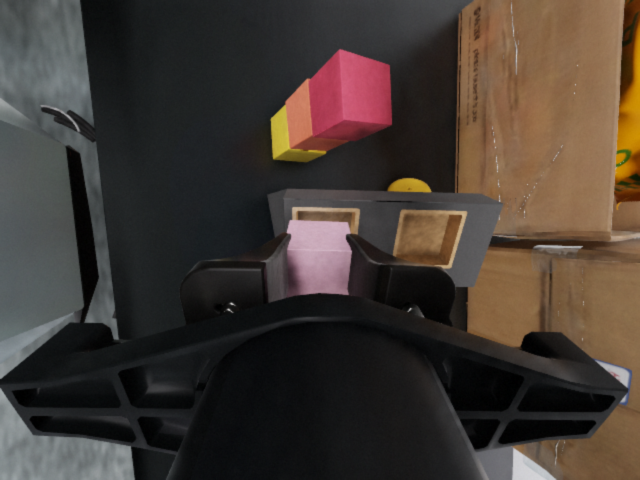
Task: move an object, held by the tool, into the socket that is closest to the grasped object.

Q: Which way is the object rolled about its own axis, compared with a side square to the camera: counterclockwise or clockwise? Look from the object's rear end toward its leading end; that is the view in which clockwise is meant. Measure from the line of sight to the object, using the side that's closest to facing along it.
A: Clockwise

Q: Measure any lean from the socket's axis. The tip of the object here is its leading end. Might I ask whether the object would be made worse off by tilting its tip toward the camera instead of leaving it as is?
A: Yes

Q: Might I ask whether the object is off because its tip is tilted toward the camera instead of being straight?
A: Yes

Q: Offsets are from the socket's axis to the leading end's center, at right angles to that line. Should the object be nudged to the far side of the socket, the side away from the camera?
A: Yes

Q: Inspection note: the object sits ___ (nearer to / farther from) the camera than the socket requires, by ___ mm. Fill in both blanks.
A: Nearer to, 2 mm

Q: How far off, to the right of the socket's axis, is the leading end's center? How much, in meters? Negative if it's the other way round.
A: -0.005
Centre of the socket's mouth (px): [324, 238]
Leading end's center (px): [317, 245]
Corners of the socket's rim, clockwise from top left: [295, 210], [355, 212], [351, 263], [296, 262]
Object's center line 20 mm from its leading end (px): [317, 264]
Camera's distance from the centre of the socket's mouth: 17.0 cm
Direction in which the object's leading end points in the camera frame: [-0.01, -0.50, 0.87]
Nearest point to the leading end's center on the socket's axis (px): [325, 247]
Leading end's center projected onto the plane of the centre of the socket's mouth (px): [317, 236]
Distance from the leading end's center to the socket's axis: 0.005 m
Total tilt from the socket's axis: 4 degrees
